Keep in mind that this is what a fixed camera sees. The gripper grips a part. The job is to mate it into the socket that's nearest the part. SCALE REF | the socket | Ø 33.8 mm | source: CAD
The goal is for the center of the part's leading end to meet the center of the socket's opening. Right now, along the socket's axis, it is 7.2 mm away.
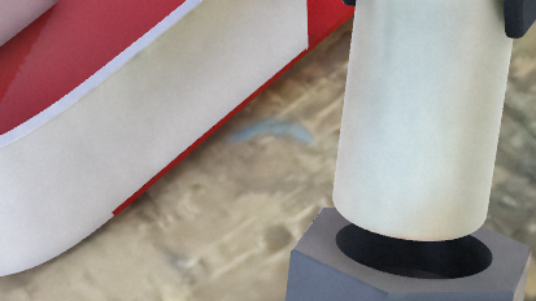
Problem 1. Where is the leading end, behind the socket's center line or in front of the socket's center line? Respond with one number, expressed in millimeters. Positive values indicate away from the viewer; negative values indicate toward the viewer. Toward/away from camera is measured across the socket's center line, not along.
0.7
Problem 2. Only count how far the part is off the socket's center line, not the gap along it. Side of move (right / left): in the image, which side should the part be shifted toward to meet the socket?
Right
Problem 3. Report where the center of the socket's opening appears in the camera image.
(414, 247)
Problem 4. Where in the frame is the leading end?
(408, 213)
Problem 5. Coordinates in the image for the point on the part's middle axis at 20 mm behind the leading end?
(420, 125)
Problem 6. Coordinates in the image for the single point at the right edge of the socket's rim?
(492, 258)
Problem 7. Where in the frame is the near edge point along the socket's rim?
(410, 277)
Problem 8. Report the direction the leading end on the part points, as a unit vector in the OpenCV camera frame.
[-0.10, 0.92, 0.38]
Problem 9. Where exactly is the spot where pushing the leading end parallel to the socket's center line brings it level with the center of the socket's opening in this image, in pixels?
(404, 245)
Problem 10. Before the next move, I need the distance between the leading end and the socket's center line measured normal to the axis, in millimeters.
2.3 mm
